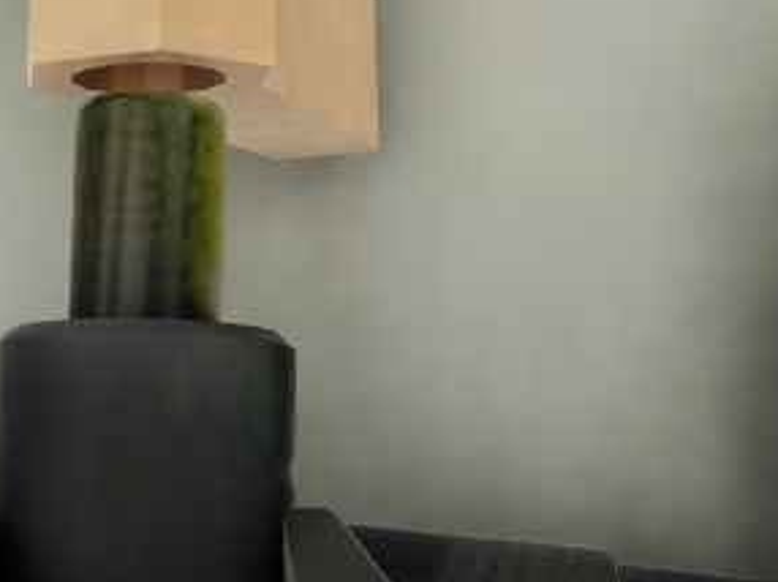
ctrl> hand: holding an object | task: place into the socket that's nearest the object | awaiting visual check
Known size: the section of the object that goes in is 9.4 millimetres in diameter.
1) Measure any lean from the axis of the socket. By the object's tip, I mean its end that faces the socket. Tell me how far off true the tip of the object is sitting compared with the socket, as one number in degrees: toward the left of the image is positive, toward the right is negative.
-2°

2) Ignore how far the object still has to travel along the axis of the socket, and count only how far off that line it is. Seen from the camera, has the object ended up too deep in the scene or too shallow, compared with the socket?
Too shallow

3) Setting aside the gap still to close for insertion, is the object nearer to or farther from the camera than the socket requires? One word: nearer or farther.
nearer

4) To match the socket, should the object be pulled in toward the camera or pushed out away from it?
Pushed out
